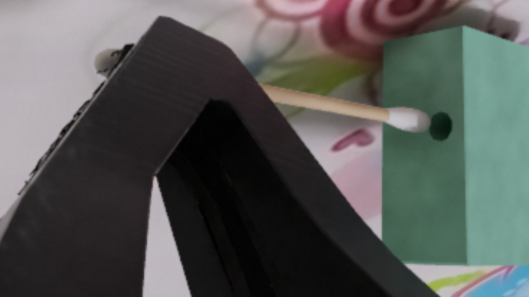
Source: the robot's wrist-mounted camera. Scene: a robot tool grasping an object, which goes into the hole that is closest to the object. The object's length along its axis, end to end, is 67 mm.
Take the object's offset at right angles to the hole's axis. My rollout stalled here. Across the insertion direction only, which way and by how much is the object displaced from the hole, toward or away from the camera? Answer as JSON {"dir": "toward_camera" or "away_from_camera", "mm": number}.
{"dir": "away_from_camera", "mm": 2.8}
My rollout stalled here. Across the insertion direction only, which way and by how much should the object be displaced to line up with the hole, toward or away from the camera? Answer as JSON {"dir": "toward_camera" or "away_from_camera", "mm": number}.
{"dir": "toward_camera", "mm": 2.8}
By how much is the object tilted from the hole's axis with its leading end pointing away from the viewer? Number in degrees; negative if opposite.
0.7
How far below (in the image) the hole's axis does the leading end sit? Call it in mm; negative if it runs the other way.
-0.2
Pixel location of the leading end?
(427, 123)
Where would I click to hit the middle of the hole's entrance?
(440, 126)
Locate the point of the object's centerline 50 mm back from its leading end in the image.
(204, 80)
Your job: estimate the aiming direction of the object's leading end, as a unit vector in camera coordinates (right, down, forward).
[0.66, 0.22, 0.72]
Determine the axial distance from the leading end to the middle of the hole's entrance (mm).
0.2 mm
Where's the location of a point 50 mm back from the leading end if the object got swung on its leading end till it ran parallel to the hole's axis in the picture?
(202, 81)
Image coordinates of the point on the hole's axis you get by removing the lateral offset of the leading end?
(439, 126)
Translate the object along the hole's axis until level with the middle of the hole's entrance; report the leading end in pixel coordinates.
(428, 123)
